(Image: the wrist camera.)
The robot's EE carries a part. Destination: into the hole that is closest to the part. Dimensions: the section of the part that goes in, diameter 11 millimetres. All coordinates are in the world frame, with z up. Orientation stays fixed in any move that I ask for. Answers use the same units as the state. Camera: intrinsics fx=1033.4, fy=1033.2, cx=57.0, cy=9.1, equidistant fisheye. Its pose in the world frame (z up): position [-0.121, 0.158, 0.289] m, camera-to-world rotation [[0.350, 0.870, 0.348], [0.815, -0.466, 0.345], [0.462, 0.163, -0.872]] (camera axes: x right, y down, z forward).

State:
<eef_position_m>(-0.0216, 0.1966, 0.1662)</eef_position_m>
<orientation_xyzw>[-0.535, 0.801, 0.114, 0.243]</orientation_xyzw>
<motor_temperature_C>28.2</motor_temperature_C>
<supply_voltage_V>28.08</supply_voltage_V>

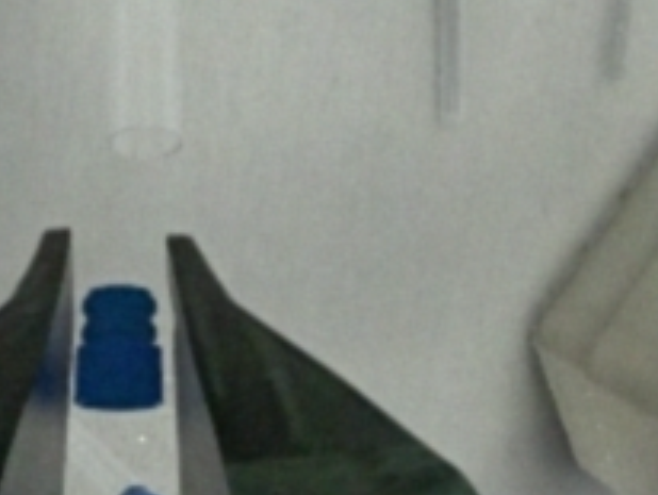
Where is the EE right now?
(-0.0216, 0.1966, 0.1662)
